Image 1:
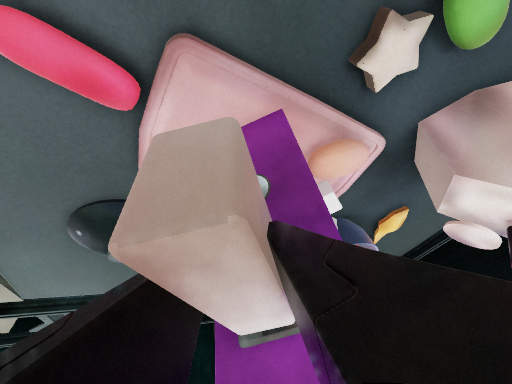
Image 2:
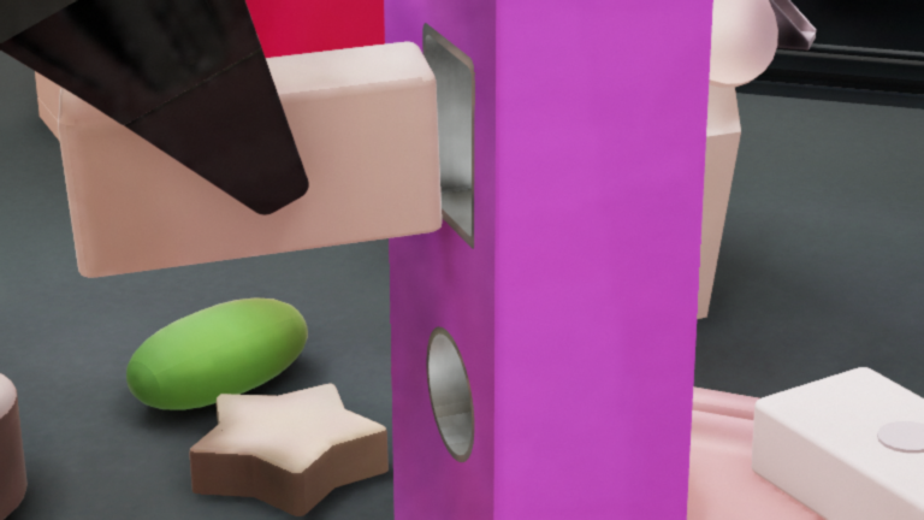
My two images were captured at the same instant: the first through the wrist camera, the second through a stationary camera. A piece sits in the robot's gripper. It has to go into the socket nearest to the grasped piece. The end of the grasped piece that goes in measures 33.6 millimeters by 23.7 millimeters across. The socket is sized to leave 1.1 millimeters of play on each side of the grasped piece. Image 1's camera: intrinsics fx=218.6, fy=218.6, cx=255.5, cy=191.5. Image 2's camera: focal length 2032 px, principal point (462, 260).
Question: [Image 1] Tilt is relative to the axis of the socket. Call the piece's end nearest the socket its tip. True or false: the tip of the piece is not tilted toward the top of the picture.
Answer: True

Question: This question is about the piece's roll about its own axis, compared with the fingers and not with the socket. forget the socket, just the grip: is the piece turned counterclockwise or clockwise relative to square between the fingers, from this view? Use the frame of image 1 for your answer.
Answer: clockwise

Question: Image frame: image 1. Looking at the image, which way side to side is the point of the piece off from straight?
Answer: Left

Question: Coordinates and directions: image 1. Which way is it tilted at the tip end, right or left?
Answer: left
